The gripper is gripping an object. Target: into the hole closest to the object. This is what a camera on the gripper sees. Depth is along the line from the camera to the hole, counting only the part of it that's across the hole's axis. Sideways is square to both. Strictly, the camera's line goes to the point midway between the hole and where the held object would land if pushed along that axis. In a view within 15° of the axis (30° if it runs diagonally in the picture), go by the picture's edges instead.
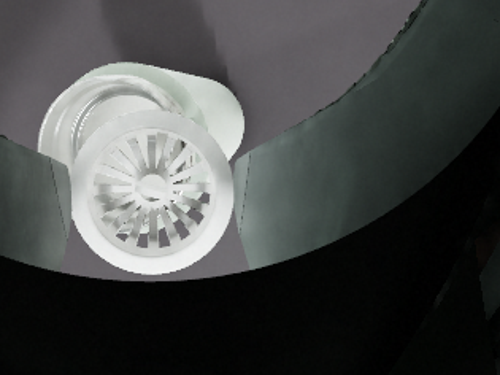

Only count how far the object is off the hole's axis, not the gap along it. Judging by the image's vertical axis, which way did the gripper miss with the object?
Down
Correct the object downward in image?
No
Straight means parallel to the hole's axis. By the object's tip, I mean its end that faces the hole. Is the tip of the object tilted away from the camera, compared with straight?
Yes
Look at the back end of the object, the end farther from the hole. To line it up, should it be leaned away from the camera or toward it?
Away
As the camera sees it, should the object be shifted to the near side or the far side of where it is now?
the far side
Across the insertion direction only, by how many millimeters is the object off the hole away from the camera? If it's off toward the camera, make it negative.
-11.3 mm
